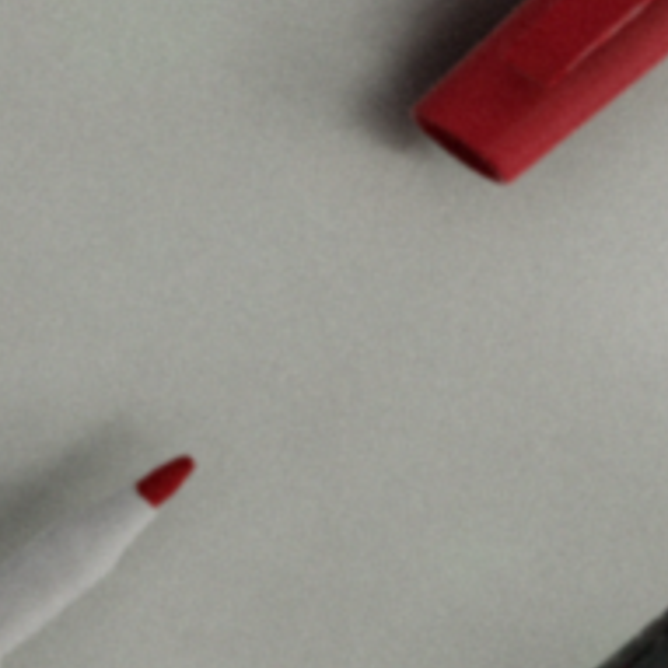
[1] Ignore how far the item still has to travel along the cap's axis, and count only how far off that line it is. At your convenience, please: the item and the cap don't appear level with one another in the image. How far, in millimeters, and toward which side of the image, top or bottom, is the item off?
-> Toward the bottom, 6.2 mm
